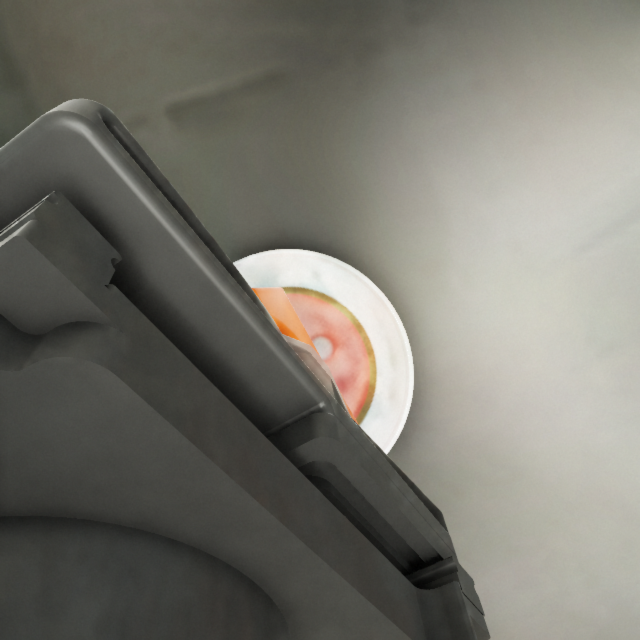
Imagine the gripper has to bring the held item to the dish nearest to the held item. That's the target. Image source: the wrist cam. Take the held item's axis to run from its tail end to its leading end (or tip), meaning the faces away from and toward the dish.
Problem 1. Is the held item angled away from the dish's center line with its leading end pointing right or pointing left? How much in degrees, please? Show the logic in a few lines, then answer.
Leading end at (289, 383)
10 mm back along its center line: (280, 389)
If it were straight, that would be at (282, 387)
The difference has a component of 2.3 px left
At about 2.99 px/mm, that's 2.3 / 2.99 = 0.8 mm
Its tail end leans asin(0.8 / 10) = 5° that way, so its leading end points right
Answer: Right, 5 degrees
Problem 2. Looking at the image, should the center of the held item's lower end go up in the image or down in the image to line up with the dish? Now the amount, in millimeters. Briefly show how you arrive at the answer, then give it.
Leading end at (289, 383), dish at (286, 374)
Gap along the axis ≈ 2.8 mm
Pushed straight in, it lands at (291, 382)
Its miss has a component of 8.1 px down in the image
Scale that way ≈ 2.86 px/mm
Offset = 8.1 / 2.86 = 2.8 mm
Answer: Up, 2.8 mm
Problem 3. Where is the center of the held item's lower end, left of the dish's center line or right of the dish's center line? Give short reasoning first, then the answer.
Leading end at (289, 383), dish at (286, 374)
Gap along the axis ≈ 2.8 mm
Pushed straight in, it lands at (291, 382)
Its miss has a component of 5.1 px right
Scale that way ≈ 2.8 px/mm
Offset = 5.1 / 2.8 = 1.8 mm
Answer: Right
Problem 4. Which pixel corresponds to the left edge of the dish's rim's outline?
(172, 372)
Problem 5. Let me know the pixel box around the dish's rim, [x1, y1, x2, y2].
[174, 255, 406, 493]
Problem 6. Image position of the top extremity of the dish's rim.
(286, 254)
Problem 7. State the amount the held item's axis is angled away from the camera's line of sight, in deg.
20 degrees
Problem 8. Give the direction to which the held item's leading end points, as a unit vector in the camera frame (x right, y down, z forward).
[0.23, -0.07, 0.97]
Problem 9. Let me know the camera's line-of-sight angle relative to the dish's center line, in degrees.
14 degrees
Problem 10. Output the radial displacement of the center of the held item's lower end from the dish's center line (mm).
3.4 mm
